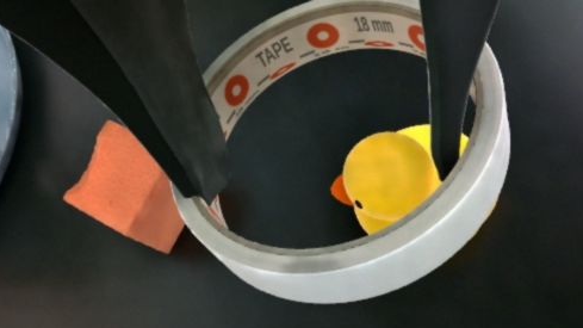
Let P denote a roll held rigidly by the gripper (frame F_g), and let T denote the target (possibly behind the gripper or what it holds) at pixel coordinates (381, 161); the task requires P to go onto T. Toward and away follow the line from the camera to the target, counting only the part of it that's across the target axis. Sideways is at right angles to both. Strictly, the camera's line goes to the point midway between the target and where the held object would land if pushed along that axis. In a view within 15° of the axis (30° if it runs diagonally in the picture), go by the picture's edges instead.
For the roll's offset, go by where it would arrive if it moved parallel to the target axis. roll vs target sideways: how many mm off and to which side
8.7 mm, left
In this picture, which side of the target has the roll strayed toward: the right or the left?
It has strayed toward the left.
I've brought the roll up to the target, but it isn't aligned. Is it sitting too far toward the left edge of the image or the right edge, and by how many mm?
The left edge, 8.7 mm
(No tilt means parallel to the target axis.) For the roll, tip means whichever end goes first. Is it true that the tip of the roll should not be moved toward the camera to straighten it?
Yes
